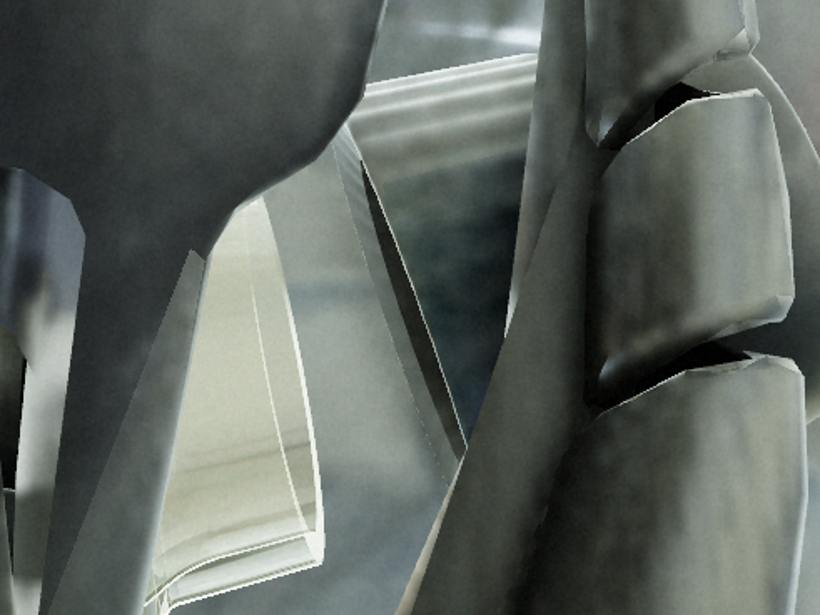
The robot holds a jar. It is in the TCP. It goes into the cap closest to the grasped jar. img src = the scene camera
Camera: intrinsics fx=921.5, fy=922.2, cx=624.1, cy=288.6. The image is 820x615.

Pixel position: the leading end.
(279, 364)
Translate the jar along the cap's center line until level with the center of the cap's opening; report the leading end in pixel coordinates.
(403, 322)
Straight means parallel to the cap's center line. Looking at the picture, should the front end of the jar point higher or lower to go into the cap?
higher
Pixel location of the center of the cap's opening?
(408, 341)
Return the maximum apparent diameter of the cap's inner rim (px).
444 px
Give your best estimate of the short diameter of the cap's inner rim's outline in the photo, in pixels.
33 px
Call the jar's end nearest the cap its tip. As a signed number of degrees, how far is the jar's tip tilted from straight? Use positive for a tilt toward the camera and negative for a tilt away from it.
-8°
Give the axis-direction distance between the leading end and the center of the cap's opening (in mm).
10.5 mm
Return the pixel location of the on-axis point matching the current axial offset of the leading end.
(287, 382)
